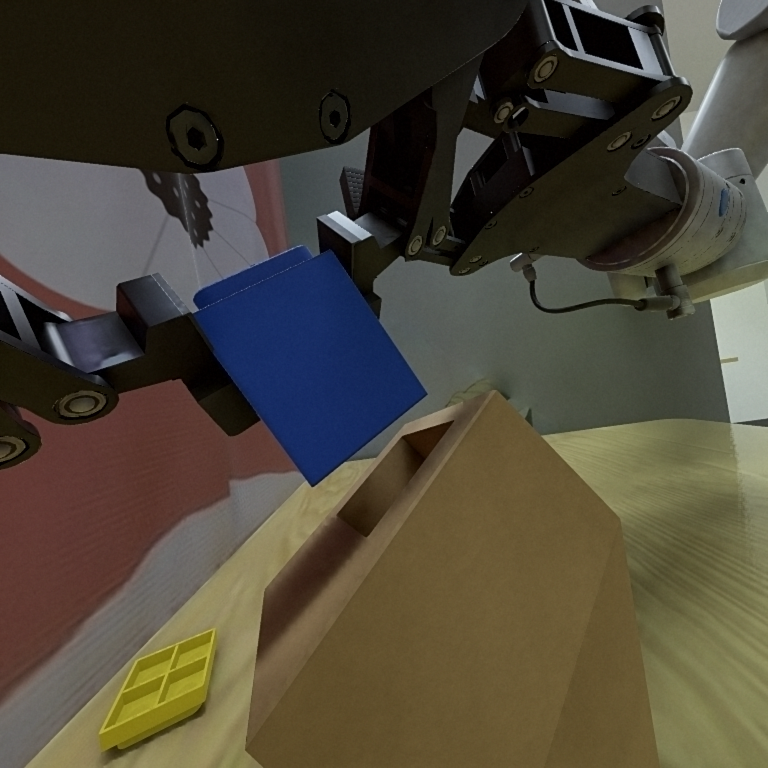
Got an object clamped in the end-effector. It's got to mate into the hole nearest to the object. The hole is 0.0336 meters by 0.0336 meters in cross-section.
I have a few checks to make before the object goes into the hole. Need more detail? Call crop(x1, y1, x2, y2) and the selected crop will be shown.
crop(170, 280, 550, 660)
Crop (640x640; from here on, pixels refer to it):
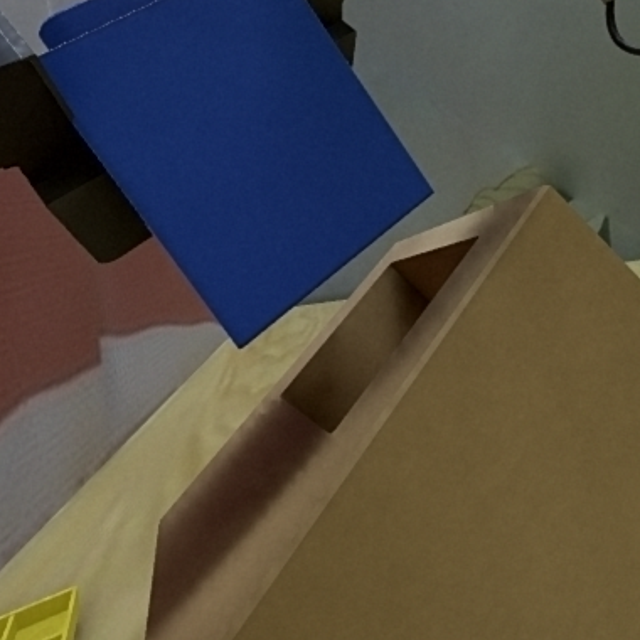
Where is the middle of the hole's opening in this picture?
[369, 323]
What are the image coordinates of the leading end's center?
[315, 259]
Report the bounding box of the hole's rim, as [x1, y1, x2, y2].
[278, 234, 481, 435]
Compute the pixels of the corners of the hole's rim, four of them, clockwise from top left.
[391, 262], [481, 234], [331, 435], [278, 396]
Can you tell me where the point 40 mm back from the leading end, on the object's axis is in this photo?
[160, 39]
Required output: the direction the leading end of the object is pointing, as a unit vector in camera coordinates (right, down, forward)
[0.56, 0.82, 0.09]
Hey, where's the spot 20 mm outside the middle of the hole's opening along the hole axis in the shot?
[283, 237]
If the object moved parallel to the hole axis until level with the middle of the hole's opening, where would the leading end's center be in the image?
[379, 324]
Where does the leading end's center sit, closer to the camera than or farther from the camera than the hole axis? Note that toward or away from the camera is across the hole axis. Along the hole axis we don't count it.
closer
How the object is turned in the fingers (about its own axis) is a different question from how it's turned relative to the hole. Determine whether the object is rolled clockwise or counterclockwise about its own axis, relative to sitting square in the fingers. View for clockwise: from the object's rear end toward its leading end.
clockwise
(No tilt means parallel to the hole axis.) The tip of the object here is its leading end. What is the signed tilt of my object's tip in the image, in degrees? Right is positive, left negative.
-9°
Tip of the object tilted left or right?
Left
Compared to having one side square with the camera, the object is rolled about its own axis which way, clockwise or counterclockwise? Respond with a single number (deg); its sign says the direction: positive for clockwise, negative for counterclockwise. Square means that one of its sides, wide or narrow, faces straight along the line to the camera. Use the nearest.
-11
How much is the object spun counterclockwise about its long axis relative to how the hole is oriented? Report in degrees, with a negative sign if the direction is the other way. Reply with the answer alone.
-6
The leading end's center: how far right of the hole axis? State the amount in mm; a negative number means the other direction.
1.0
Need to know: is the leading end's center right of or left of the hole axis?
right
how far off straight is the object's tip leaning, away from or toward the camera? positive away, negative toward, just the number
+5°
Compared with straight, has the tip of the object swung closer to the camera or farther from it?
farther
